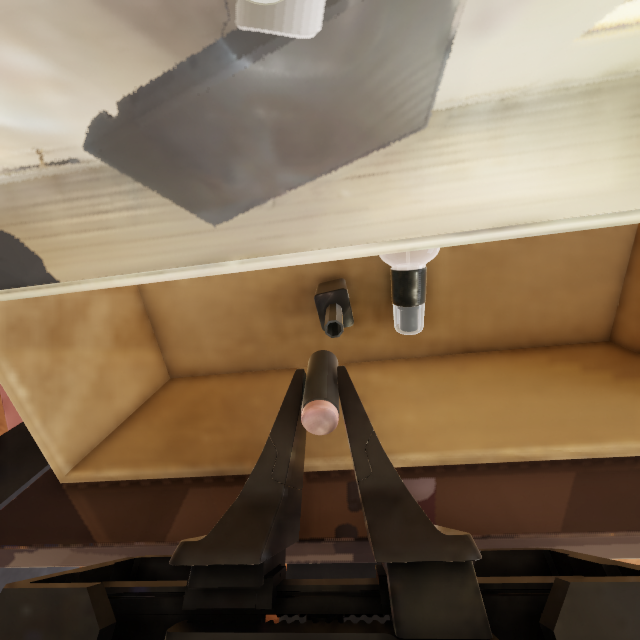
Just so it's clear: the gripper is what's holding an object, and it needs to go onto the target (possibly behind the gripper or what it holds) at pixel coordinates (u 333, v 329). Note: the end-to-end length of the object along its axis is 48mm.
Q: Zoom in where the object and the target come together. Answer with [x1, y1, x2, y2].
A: [250, 290, 400, 440]
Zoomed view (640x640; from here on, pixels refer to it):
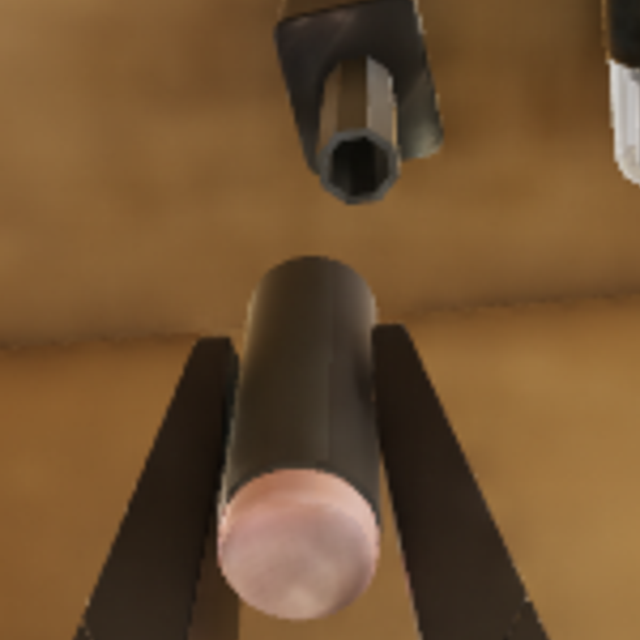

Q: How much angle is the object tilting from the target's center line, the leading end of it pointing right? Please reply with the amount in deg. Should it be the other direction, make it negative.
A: -0.8

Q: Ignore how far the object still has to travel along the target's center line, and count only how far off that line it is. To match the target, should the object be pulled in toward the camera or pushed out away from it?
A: Pulled in

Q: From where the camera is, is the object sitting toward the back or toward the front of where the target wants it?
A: back

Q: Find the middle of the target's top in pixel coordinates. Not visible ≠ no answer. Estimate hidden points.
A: [357, 167]

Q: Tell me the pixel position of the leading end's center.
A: [312, 313]

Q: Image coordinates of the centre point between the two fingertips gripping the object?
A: [293, 345]

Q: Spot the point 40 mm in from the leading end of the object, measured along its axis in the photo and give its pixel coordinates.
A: [300, 512]

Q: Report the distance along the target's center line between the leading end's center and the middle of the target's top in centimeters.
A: 2.5 cm

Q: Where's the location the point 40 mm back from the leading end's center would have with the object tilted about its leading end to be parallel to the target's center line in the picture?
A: [295, 506]

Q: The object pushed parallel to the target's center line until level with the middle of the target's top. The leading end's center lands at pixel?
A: [319, 234]
